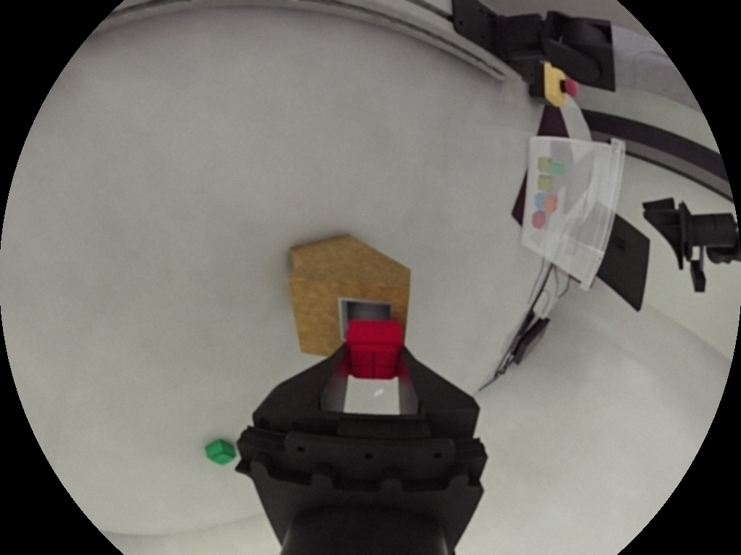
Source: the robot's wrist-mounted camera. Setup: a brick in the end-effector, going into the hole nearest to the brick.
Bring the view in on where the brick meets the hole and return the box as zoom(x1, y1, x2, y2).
zoom(330, 270, 450, 390)
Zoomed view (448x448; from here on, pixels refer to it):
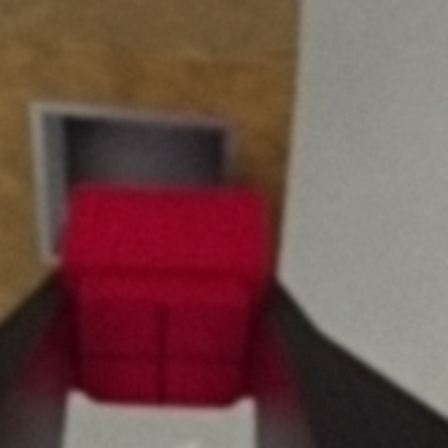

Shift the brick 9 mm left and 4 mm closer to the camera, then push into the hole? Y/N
No. Tilt the brick's rear end 6° left and 2° closer to the camera, pivoting on its leading end. Then make that move, and slide it straight in.

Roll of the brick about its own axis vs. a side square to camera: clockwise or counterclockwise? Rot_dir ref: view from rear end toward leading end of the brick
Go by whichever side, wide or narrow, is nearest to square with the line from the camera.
Counterclockwise
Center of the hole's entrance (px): [132, 196]
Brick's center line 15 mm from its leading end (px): [164, 318]
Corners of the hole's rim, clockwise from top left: [41, 111], [225, 127], [217, 273], [50, 255]
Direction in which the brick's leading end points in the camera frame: [0.06, -0.48, 0.88]
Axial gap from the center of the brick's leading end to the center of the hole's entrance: 10 mm
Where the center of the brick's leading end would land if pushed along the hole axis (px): [175, 226]
